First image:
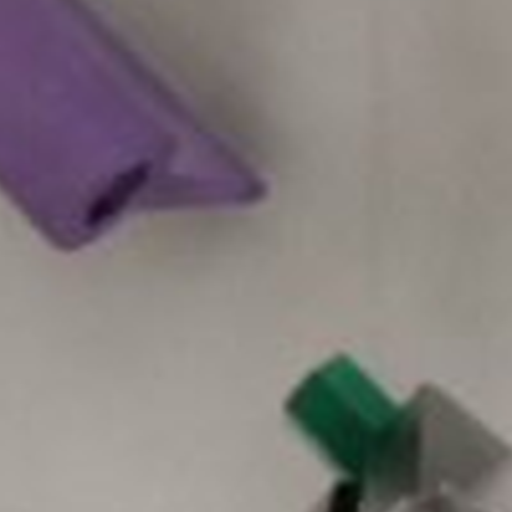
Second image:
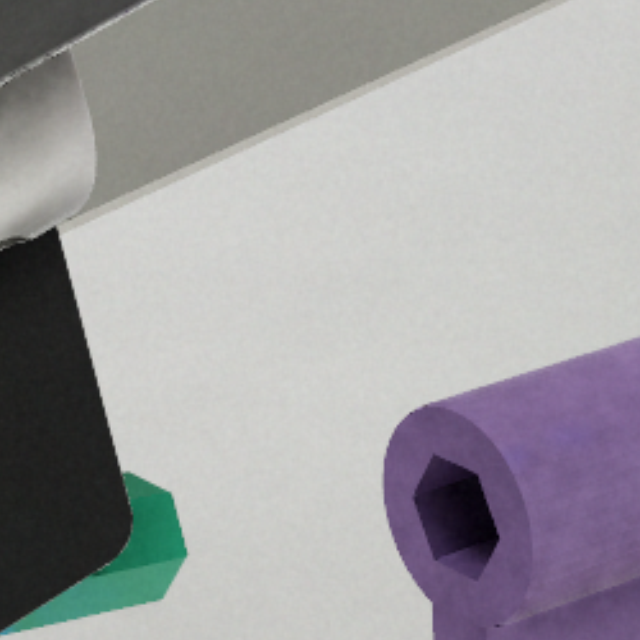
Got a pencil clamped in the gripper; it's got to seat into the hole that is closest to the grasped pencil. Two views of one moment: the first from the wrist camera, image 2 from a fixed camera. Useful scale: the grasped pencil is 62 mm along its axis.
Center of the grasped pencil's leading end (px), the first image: [310, 384]
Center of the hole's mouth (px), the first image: [118, 194]
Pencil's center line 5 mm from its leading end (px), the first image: [349, 424]
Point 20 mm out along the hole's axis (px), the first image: [259, 340]
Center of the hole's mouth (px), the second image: [455, 517]
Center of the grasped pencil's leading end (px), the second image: [151, 534]
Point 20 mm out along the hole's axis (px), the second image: [220, 597]
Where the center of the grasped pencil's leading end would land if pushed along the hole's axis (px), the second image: [481, 427]
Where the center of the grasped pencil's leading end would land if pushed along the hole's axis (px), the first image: [105, 172]
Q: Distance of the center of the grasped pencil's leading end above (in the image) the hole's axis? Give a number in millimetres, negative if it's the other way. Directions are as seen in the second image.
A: 5.2
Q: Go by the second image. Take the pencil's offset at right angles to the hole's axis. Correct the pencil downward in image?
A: Yes
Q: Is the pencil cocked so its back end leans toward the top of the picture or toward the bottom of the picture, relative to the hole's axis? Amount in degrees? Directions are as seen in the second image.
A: 5° up
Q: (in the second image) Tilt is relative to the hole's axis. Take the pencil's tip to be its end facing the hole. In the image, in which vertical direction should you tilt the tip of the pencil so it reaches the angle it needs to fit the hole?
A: Up
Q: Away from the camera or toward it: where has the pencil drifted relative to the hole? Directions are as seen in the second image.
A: Toward it
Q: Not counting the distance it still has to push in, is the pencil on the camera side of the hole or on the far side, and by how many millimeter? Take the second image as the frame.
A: On the camera side, 6.1 mm.
